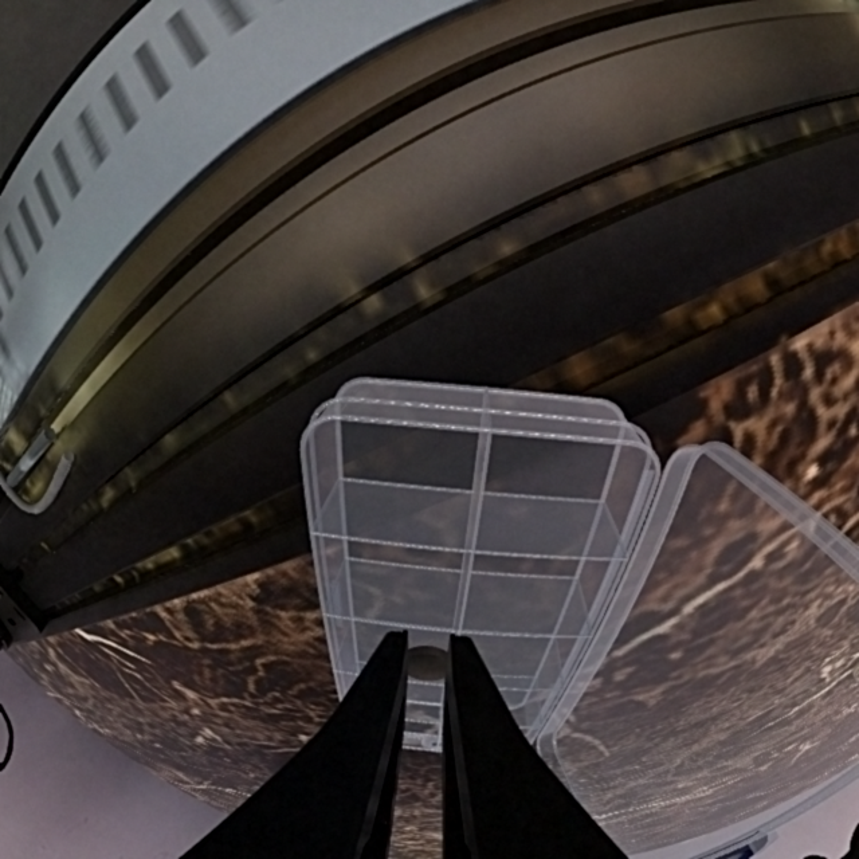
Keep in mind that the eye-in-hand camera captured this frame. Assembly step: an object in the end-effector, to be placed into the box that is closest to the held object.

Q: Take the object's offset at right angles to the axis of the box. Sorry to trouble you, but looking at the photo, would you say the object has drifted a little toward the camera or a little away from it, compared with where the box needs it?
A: toward
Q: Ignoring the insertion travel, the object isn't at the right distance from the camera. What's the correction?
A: Move it farther from the camera.
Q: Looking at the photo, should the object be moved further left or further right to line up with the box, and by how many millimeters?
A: Further left, 8.7 mm
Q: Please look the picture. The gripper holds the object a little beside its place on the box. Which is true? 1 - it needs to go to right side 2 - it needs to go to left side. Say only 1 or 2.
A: 2
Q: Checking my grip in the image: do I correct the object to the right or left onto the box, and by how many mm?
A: Left, 8.7 mm
